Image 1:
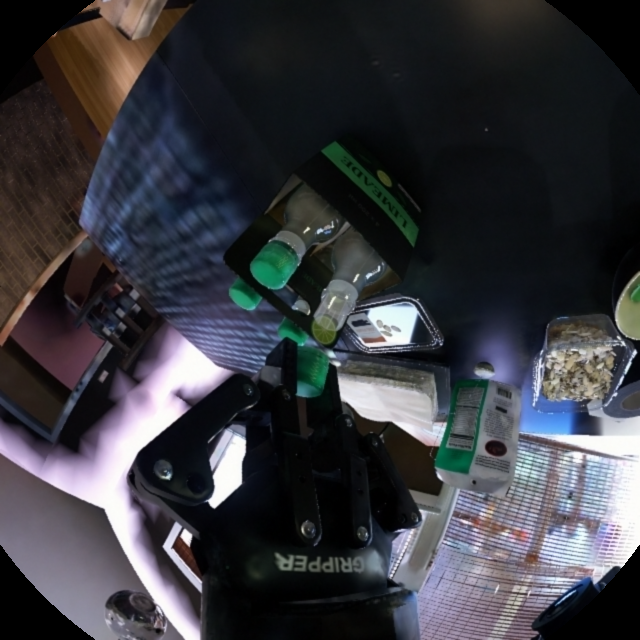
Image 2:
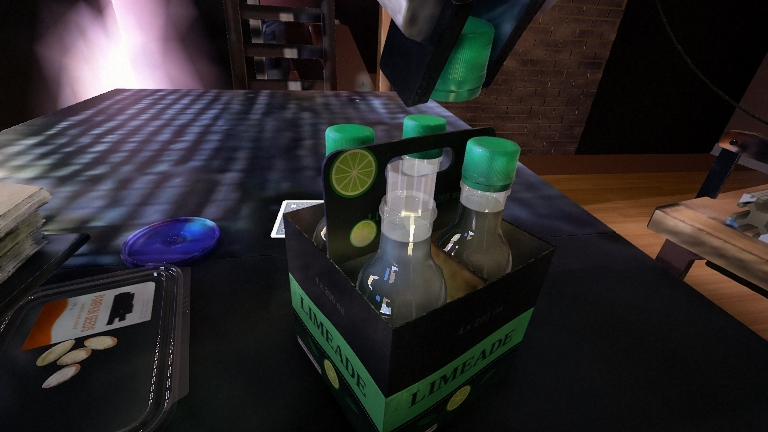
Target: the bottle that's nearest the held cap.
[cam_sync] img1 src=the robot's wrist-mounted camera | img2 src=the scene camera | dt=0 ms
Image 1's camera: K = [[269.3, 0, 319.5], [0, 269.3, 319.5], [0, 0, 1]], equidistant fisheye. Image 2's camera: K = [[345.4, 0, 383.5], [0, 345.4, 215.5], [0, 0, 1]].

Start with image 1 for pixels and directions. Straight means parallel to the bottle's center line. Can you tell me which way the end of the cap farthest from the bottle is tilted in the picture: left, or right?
Right
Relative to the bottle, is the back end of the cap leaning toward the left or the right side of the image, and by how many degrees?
Toward the right side, 11 degrees
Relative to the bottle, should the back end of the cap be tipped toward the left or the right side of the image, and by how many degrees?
Toward the left side, 11 degrees
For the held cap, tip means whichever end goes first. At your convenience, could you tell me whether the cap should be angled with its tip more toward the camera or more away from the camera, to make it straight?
Toward
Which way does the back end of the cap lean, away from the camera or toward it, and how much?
Toward the camera, 7 degrees.
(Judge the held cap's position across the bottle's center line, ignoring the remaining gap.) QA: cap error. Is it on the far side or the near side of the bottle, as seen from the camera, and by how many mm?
Near side, 9.9 mm
